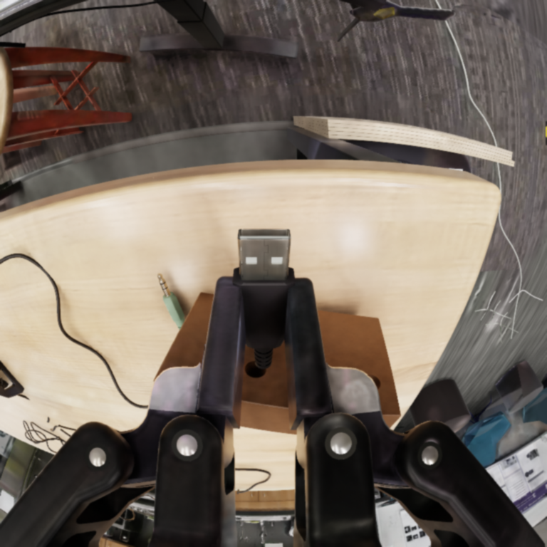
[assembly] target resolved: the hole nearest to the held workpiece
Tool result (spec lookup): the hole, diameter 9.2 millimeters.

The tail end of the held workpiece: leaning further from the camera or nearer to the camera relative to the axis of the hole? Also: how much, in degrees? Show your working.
Leading end at (263, 362)
50 mm back along its center line: (263, 258)
If it were straight, that would be at (277, 243)
The difference has a component of 13.9 px nearer to the camera
At about 1.81 px/mm, that's 13.9 / 1.81 = 7.7 mm
Its tail end leans asin(7.7 / 50) = 9° that way, so its leading end points further from the camera
Answer: 9 degrees nearer
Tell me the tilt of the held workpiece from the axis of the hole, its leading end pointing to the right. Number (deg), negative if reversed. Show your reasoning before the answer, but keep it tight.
Leading end at (263, 362)
50 mm back along its center line: (263, 258)
If it were straight, that would be at (277, 243)
The difference has a component of 11.7 px to the left
At about 3.9 px/mm, that's 11.7 / 3.9 = 3.0 mm
Its tail end leans asin(3.0 / 50) = 3° that way, so its leading end points to the right
Answer: 3
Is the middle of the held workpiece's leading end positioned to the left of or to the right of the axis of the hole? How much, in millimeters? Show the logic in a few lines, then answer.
Leading end at (263, 362), hole at (255, 369)
Gap along the axis ≈ 12.6 mm
Pushed straight in, it lands at (261, 380)
Its miss has a component of 6.8 px to the right
Scale that way ≈ 2.38 px/mm
Offset = 6.8 / 2.38 = 2.9 mm
Answer: 2.9 mm right
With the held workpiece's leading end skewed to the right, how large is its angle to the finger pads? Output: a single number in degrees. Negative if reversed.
0
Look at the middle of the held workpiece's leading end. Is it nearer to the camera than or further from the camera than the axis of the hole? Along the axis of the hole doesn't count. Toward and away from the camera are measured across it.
Nearer
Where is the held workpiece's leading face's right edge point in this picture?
(271, 362)
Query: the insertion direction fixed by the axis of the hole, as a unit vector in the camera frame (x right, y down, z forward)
[-0.10, 0.84, 0.54]
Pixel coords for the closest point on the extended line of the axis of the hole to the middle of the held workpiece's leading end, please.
(257, 350)
